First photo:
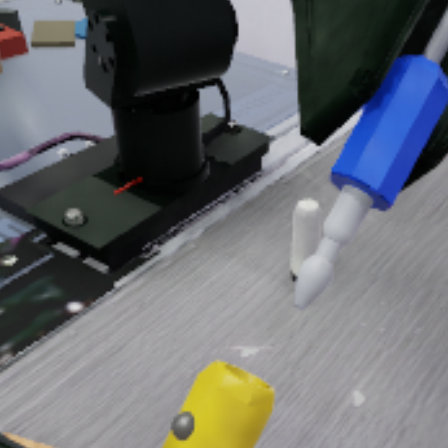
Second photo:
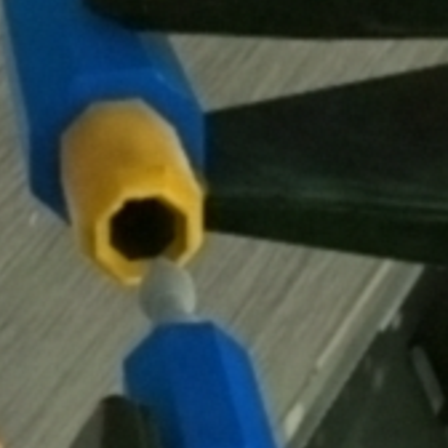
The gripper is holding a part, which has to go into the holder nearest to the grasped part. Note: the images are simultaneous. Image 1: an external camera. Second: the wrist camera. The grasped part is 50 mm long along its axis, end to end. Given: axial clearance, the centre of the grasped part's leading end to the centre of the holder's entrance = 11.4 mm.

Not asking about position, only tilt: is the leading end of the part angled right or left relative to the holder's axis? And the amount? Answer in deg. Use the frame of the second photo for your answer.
right, 1 degree
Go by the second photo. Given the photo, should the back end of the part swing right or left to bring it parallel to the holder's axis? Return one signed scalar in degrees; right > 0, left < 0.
1
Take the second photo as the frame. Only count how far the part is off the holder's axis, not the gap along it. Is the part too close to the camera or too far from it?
Too close
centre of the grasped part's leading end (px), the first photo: [297, 308]
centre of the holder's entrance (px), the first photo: [244, 376]
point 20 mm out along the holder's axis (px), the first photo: [312, 244]
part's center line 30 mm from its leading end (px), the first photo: [406, 104]
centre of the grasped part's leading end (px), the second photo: [159, 265]
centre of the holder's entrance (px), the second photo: [144, 235]
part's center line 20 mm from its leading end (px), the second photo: [190, 399]
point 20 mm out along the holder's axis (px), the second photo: [175, 355]
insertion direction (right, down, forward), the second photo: [-0.15, -0.25, 0.96]
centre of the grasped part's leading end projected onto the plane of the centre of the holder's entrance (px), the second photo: [143, 202]
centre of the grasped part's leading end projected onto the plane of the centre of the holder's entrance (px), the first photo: [258, 385]
